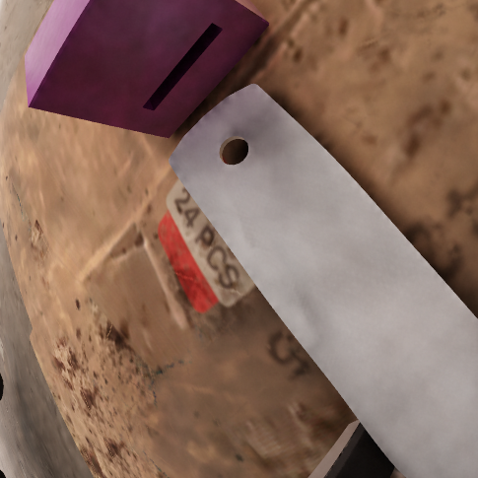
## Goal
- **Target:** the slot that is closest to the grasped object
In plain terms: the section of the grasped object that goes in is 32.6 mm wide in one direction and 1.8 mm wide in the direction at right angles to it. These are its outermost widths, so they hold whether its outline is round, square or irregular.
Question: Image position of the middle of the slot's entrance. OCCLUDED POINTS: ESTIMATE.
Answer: (180, 69)
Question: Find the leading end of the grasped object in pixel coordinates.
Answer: (207, 115)
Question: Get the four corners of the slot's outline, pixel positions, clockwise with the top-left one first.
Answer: (211, 22), (223, 29), (153, 110), (142, 107)
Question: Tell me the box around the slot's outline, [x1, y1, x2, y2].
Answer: [142, 22, 223, 110]
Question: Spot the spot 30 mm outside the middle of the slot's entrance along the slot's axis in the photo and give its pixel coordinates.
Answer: (220, 145)
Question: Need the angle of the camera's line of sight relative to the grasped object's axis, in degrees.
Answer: 51
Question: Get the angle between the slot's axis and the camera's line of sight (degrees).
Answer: 47
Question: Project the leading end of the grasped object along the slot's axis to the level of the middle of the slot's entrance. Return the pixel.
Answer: (185, 74)
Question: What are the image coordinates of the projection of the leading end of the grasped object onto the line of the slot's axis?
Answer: (202, 111)
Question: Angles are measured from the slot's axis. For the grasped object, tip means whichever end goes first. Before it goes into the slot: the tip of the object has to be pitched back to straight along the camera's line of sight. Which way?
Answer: Toward the lens
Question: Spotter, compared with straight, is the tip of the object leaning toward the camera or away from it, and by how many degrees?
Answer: Away from the camera, 4°
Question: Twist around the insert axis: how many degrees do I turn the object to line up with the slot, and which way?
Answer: 20°, counterclockwise
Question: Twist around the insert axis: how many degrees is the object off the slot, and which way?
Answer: 20°, clockwise
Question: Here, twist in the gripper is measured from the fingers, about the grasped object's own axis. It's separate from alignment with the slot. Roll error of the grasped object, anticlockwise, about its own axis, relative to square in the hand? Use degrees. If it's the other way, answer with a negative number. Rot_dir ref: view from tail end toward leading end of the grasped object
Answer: -22
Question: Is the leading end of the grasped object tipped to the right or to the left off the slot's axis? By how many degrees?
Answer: 9 deg left
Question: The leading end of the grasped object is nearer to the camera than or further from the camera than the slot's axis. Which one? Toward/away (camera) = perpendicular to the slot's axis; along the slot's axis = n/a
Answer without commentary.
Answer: further
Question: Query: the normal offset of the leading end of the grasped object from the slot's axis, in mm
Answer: 3
